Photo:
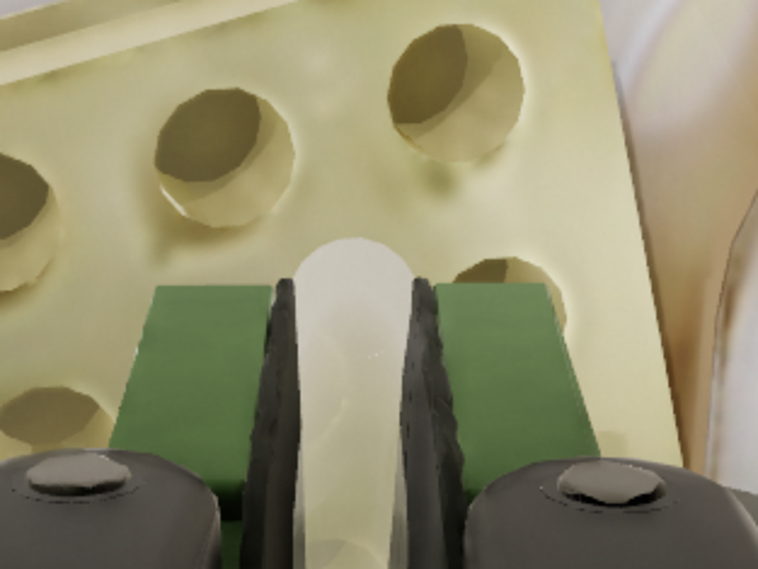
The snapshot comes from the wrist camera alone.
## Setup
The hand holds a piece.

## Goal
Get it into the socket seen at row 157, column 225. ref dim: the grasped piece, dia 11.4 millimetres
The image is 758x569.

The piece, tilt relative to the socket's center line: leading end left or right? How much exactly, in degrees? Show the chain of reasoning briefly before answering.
Leading end at [353, 299]
50 mm back along its center line: [350, 493]
If it were straight, that would be at [498, 487]
The difference has a component of 144.4 px left
At about 15.26 px/mm, that's 144.4 / 15.26 = 9.5 mm
Its tail end leans asin(9.5 / 50) = 11° that way, so its leading end points right
Final answer: 11 degrees right

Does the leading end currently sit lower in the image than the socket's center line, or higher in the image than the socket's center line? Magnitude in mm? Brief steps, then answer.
Leading end at [353, 299], socket at [225, 157]
Gap along the axis ≈ 3.6 mm
Pushed straight in, it lands at [346, 290]
Its miss has a component of 135.9 px down in the image
Scale that way ≈ 11.14 px/mm
Offset = 135.9 / 11.14 = 12.2 mm
Final answer: 12.2 mm lower

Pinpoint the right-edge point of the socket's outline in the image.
[295, 156]

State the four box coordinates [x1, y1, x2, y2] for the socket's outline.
[154, 87, 294, 227]

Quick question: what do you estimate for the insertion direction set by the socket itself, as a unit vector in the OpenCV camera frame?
[-0.14, -0.26, 0.95]

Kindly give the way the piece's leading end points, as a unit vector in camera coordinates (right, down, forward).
[0.05, -0.27, 0.96]

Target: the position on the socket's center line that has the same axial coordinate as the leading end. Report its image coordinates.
[230, 165]
